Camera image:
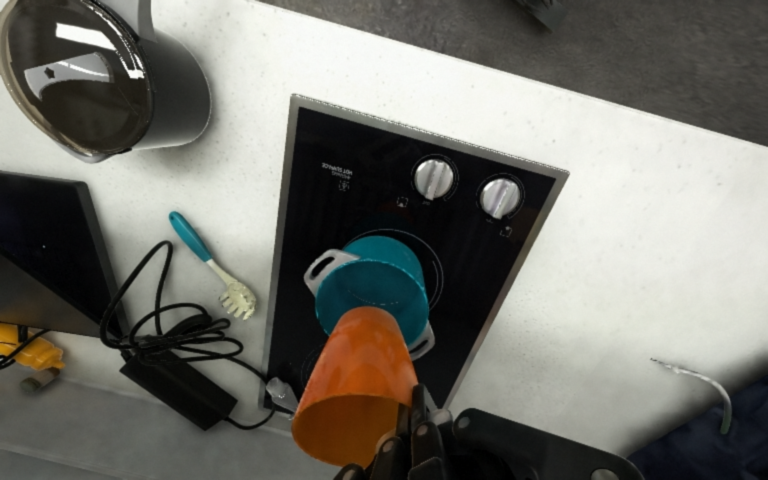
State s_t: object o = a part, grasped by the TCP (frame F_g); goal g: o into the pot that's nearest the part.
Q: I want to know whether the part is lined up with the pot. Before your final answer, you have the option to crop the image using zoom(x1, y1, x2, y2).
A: zoom(250, 190, 540, 480)
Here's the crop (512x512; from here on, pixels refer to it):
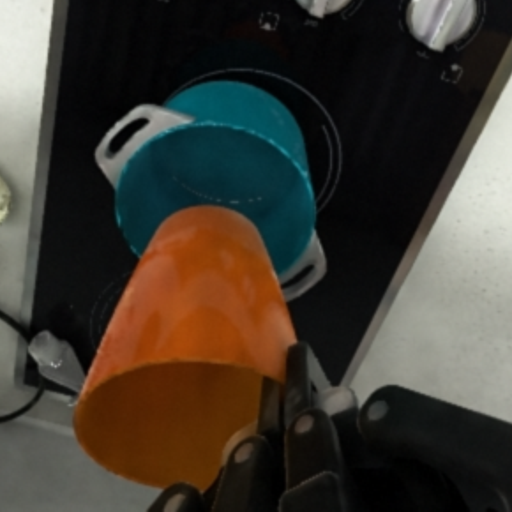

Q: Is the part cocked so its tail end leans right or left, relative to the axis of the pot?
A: Right

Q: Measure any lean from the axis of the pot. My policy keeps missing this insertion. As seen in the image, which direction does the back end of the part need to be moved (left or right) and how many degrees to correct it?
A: Left, 5 degrees
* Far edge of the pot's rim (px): (198,287)

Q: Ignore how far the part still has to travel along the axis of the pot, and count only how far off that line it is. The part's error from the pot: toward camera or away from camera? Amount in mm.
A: Toward camera, 14 mm.

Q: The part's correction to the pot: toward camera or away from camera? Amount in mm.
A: Away from camera, 14 mm.
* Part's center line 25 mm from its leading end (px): (205,290)
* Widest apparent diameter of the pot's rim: 195 px
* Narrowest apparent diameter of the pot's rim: 162 px
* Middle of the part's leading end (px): (208,245)
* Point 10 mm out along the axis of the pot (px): (211,225)
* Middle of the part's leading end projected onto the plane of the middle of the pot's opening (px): (218,193)
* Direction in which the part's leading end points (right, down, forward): [0.00, -0.47, 0.88]
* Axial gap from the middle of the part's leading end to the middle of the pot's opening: 42 mm

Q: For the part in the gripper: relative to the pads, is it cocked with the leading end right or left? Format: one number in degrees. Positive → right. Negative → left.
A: 8
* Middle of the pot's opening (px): (213,213)

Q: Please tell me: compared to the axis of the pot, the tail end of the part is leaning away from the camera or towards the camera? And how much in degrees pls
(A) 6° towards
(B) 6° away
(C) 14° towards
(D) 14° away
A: B
